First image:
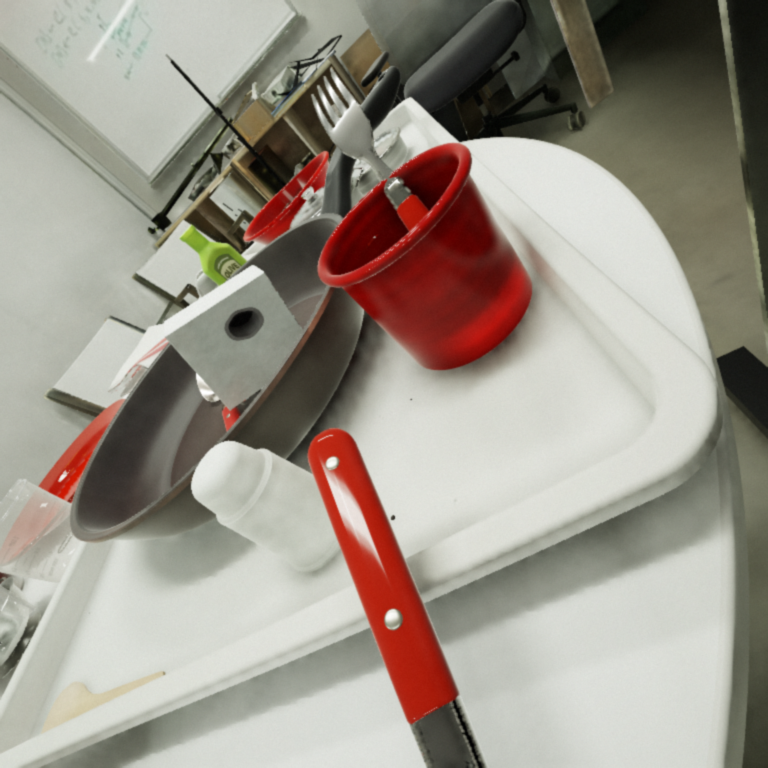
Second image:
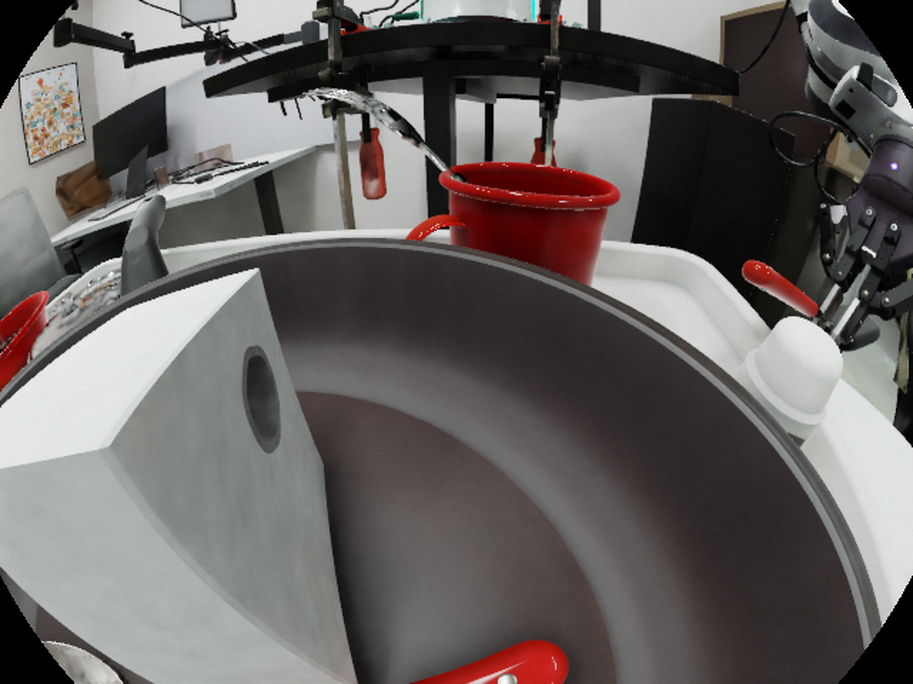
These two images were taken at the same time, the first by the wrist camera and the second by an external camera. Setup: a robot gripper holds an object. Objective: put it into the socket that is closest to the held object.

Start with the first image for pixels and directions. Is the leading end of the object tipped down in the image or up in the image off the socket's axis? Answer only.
Up
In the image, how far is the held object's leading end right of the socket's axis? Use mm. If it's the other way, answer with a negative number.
-0.3
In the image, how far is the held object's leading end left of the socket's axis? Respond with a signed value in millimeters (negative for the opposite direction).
0.3
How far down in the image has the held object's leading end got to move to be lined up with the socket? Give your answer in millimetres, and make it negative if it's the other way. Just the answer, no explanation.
2.6
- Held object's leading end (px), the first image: (324, 433)
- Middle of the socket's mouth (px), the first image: (244, 324)
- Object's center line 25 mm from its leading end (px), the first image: (347, 489)
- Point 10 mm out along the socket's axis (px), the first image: (246, 327)
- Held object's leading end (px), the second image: (749, 268)
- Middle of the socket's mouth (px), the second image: (263, 396)
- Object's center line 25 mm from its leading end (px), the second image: (771, 282)
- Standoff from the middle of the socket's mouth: 189.8 mm
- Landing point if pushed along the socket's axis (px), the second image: (260, 384)
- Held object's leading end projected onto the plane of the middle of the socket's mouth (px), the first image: (243, 320)
